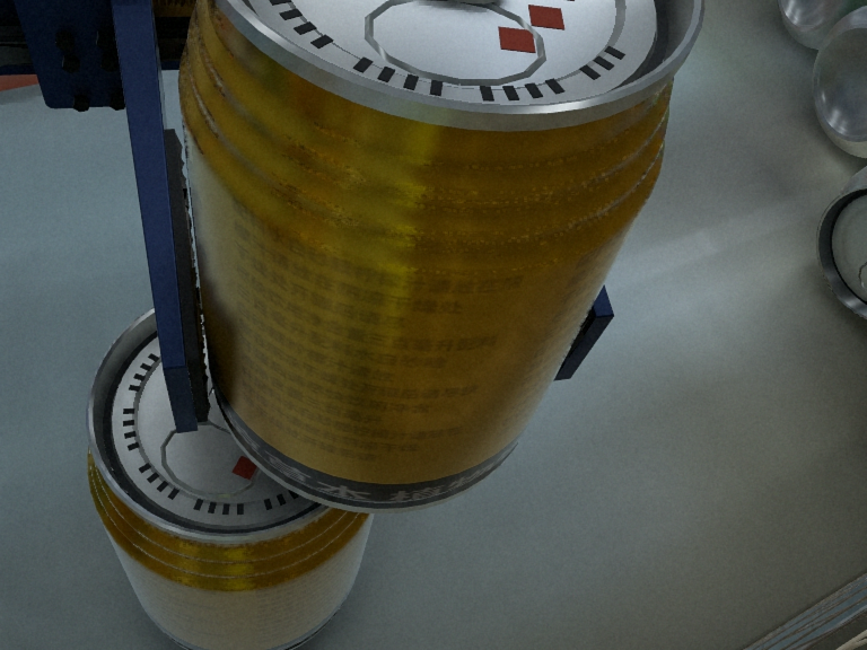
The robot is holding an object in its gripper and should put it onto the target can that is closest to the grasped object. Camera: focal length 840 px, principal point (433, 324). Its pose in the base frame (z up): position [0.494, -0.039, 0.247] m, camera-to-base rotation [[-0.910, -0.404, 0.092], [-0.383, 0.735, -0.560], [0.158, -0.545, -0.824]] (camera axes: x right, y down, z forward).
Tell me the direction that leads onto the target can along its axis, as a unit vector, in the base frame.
[0.00, 0.00, -1.00]
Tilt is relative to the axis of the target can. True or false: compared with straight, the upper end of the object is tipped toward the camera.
False
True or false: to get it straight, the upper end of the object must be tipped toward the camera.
True
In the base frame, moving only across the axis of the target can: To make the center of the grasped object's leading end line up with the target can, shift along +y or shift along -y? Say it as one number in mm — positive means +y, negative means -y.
15.6
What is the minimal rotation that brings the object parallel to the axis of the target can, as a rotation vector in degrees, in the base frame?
[-2, -1, 0]
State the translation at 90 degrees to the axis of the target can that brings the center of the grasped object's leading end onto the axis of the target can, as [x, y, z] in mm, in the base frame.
[22.7, 15.6, 0.0]
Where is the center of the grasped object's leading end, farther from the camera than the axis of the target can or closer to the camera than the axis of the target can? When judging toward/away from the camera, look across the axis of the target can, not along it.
farther
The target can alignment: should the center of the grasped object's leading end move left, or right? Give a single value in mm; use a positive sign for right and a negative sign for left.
-27.1
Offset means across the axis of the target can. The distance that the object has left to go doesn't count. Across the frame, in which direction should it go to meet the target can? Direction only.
left
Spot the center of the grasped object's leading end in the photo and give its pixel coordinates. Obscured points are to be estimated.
(377, 361)
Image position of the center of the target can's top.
(239, 398)
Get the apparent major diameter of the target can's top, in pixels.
298 px
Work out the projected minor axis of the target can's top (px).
255 px
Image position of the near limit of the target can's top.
(222, 540)
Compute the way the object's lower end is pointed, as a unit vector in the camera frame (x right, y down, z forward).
[-0.16, 0.57, 0.81]
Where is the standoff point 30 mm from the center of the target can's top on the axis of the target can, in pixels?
(233, 317)
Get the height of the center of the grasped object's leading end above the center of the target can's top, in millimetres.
9.8 mm
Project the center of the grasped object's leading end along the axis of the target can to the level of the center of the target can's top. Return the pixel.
(372, 385)
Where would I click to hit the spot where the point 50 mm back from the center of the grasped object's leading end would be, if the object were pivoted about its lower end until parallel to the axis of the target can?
(411, 195)
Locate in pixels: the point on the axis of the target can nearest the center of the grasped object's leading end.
(237, 375)
